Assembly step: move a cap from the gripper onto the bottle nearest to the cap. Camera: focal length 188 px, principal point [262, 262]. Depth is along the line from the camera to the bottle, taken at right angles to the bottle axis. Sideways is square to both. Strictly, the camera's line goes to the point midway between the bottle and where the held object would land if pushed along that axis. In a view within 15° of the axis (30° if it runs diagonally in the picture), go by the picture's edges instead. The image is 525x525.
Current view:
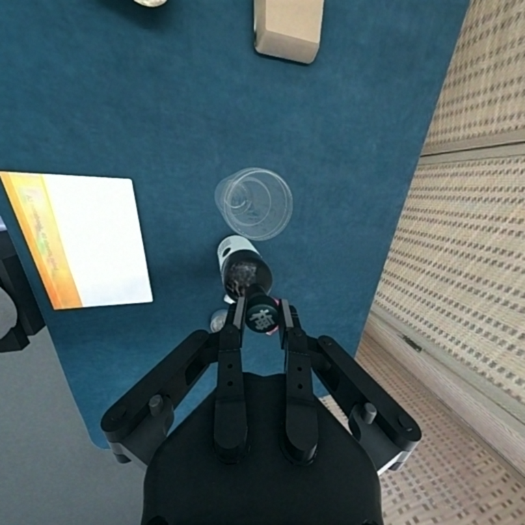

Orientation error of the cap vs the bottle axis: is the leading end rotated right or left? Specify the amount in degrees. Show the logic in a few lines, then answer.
Leading end at [262, 309]
10 mm back along its center line: [262, 316]
If it were straight, that would be at [265, 315]
The difference has a component of 2.8 px left
At about 1.17 px/mm, that's 2.8 / 1.17 = 2.4 mm
Its tail end leans asin(2.4 / 10) = 14° that way, so its leading end points right
So: right, 14 degrees

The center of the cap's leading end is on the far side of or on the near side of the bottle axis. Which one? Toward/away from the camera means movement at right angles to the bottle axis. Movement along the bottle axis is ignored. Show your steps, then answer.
Leading end at [262, 309], bottle at [258, 302]
Gap along the axis ≈ 28.0 mm
Pushed straight on, it lands at [255, 293]
Its miss has a component of 9.1 px to the near side
Scale that way ≈ 0.79 px/mm
Offset = 9.1 / 0.79 = 11.5 mm
So: near side

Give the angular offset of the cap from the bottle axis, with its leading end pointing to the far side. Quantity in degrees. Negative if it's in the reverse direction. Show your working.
Leading end at [262, 309]
10 mm back along its center line: [262, 316]
If it were straight, that would be at [265, 315]
The difference has a component of 0.9 px to the near side
At about 0.92 px/mm, that's 0.9 / 0.92 = 1.0 mm
Its tail end leans asin(1.0 / 10) = 6° that way, so its leading end points to the far side
So: 6
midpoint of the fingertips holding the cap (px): [262, 311]
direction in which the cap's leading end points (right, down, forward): [-0.01, -0.36, 0.93]
